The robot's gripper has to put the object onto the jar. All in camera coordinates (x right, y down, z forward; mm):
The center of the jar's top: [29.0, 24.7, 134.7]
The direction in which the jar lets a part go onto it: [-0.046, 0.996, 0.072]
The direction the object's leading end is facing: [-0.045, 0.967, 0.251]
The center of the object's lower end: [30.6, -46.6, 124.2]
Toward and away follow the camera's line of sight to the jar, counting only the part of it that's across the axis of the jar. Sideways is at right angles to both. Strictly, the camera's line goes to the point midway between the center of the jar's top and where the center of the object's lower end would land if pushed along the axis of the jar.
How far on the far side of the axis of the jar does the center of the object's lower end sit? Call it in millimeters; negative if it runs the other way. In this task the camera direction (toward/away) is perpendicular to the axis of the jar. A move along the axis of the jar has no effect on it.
-5.6
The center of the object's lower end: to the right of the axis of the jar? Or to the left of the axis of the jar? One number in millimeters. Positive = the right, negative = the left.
-0.5
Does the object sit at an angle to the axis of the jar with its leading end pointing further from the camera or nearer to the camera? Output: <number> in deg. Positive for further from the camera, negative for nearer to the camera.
10
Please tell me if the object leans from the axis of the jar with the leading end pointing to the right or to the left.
Left
